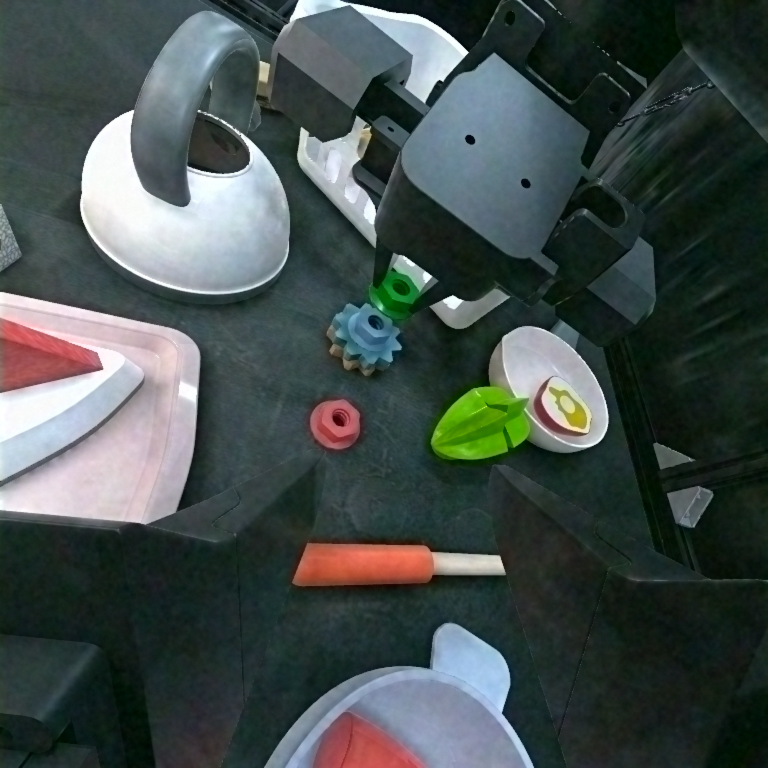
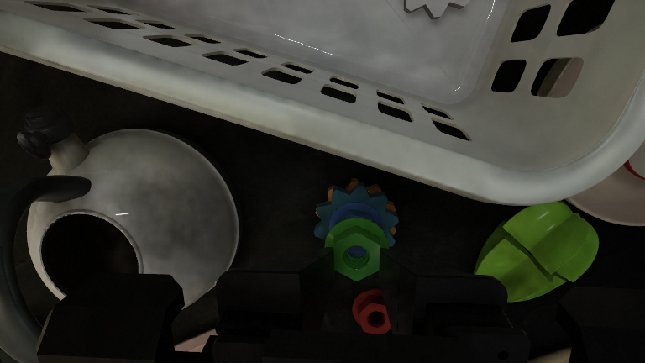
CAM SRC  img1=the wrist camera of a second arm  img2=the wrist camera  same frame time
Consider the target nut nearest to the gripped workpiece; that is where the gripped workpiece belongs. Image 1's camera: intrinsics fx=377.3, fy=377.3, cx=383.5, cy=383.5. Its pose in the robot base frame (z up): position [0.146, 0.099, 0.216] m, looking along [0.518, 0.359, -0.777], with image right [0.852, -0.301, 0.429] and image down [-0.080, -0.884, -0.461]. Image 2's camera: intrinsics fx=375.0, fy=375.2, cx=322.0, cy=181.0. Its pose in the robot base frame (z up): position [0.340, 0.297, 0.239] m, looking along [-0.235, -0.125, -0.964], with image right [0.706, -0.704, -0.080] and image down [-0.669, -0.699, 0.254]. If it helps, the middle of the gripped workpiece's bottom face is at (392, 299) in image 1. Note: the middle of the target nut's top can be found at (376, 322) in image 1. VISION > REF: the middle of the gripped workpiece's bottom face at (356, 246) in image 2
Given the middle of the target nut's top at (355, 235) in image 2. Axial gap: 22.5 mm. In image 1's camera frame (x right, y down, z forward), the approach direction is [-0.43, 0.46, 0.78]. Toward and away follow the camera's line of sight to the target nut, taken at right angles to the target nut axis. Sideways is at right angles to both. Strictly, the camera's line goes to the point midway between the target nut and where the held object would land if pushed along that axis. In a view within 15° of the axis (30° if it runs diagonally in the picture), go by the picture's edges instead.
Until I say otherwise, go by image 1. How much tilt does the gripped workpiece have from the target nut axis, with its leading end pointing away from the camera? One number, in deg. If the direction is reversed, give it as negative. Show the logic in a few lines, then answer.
Leading end at (392, 299)
10 mm back along its center line: (399, 289)
If it were straight, that would be at (399, 289)
The difference has a component of 0.2 px towards the camera
At about 1.01 px/mm, that's 0.2 / 1.01 = 0.2 mm
Its rear end leans asin(0.2 / 10) = 1° that way, so its leading end points away from the camera
Final answer: 1
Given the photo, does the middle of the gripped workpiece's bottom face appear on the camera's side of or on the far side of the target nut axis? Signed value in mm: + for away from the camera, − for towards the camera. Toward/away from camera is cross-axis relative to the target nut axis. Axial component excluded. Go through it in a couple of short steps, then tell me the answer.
Image 1: leading end at (392, 299), target nut at (376, 322)
Image 2: leading end at (356, 246), target nut at (355, 235)
Let g be the gap along the axis, d the offset away from image 1's camera, and s the offset to the right in image 1
s ≈ 0.1 mm
In image 1 it looks 18.1 mm out along the axis: 0.71 g + 0.7 d = 18.1
In image 2 it looks 6.0 mm out along the axis: 0.39 g - 0.92 d + 0.04 s = 6.0
Solving: g = 22.5 mm, d = 3.0 mm
Final answer: 3.0
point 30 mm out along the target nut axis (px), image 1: (396, 294)
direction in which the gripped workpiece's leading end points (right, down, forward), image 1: [-0.41, 0.45, 0.79]
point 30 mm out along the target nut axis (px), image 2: (356, 258)
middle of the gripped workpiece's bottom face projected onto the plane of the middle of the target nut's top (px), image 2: (356, 230)
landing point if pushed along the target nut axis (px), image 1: (378, 319)
